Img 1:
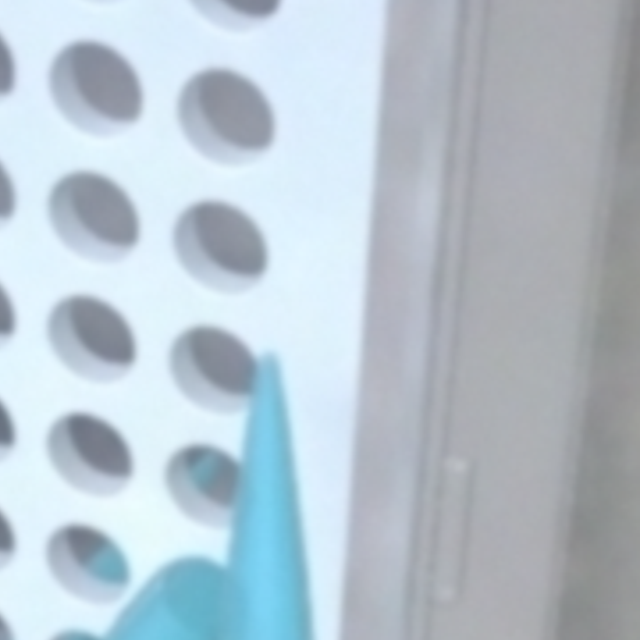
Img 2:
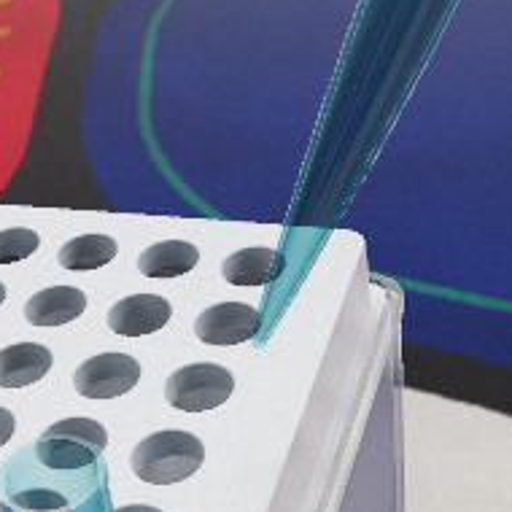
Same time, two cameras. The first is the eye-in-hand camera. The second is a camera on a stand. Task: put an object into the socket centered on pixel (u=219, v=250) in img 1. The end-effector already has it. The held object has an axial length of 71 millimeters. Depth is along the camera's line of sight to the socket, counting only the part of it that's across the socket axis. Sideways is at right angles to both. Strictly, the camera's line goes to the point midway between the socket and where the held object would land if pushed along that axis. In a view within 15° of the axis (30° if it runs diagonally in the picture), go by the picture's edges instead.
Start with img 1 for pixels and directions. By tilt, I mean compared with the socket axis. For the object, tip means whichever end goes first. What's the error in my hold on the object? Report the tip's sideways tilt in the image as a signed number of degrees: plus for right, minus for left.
-21.3°

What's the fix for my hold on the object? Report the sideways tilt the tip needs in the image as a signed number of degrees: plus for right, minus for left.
21.3°

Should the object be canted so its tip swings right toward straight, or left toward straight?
Right

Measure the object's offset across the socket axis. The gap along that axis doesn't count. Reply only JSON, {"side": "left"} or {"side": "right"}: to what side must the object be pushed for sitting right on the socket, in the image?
{"side": "left"}

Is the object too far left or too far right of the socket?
right

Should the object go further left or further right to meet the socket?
left
